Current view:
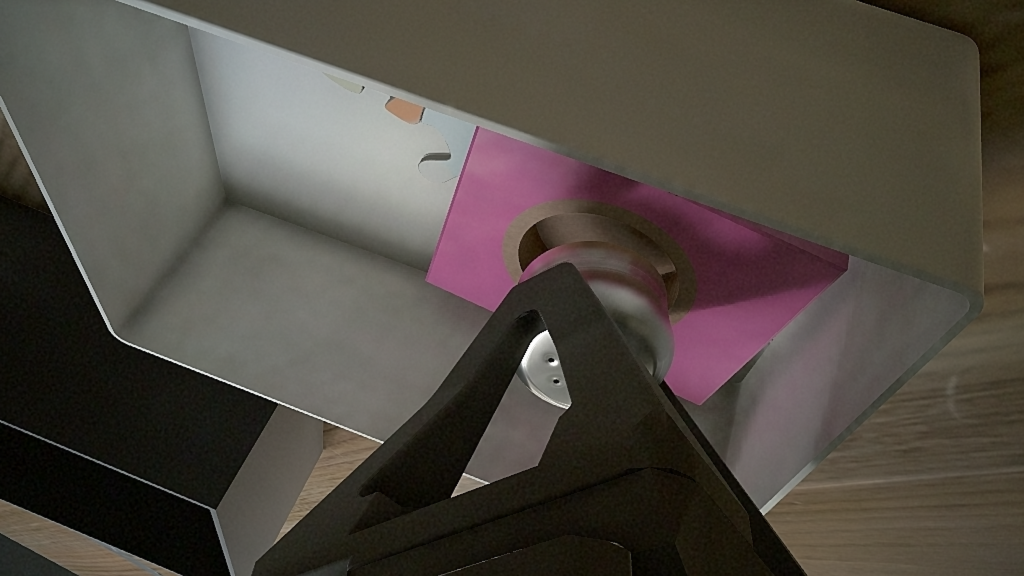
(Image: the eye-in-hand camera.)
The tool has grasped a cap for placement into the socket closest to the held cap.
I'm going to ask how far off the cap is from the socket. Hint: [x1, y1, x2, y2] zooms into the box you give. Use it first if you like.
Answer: [450, 80, 760, 390]
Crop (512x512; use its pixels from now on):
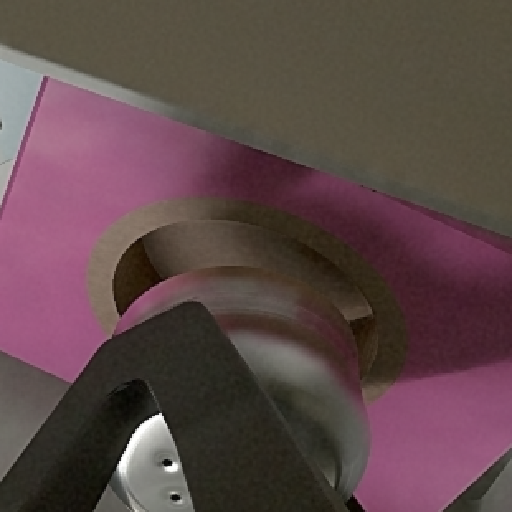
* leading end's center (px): (232,365)
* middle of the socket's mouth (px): (241,319)
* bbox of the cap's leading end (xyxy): [108, 264, 358, 454]
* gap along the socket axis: 6.7 mm
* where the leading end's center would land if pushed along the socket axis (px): (245,328)
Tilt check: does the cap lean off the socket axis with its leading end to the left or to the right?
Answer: left
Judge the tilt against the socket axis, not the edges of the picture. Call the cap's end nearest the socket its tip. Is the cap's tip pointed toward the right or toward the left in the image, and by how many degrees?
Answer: Toward the left, 11.8°
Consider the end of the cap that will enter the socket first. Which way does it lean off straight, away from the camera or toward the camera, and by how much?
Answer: Away from the camera, 13.8°
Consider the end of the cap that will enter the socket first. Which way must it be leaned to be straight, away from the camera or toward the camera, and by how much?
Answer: Toward the camera, 13.8°
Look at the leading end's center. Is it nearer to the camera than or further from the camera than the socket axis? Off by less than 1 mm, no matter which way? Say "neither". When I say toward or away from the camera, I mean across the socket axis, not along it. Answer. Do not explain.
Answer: further
